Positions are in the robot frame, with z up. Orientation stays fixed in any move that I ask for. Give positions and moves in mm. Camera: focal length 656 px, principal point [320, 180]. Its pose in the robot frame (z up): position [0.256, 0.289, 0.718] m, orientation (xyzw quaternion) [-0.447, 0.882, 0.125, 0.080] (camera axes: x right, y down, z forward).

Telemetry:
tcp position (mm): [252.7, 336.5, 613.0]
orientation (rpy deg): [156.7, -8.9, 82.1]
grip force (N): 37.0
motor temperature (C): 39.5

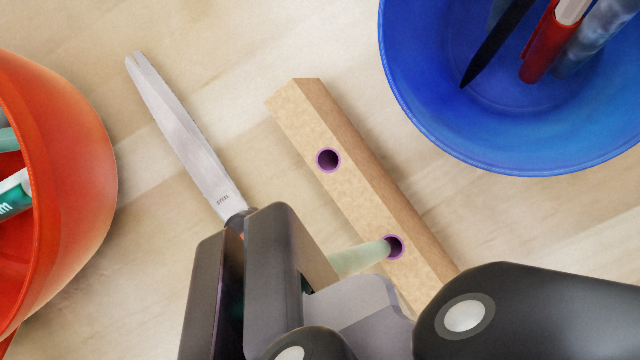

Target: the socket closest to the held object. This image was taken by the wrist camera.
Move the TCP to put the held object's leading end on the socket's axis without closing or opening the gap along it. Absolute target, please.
[251.1, 333.2, 613.0]
